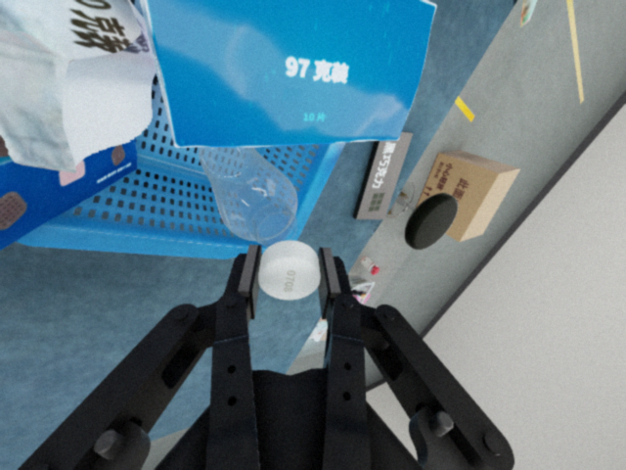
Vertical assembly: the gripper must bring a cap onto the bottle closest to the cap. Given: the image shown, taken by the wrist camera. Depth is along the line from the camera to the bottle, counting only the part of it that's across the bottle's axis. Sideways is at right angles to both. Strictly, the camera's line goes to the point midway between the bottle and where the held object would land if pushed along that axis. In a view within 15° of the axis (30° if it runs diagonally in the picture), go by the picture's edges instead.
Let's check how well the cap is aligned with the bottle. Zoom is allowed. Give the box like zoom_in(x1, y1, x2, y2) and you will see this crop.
zoom_in(190, 190, 320, 320)
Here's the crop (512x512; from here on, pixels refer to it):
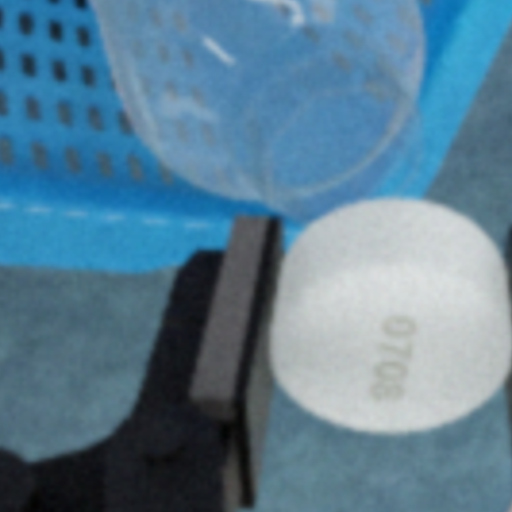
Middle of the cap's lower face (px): (394, 281)
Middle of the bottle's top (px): (347, 159)
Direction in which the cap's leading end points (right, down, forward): [-0.07, -0.60, 0.80]
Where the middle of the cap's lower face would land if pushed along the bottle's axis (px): (347, 209)
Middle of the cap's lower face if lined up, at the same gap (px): (396, 229)

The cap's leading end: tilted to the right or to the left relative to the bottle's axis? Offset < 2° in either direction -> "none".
Right

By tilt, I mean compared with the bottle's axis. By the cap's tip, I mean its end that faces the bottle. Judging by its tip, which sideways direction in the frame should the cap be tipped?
Left

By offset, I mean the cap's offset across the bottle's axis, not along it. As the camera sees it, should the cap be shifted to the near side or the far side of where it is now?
the near side

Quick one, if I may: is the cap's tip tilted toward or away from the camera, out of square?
Away
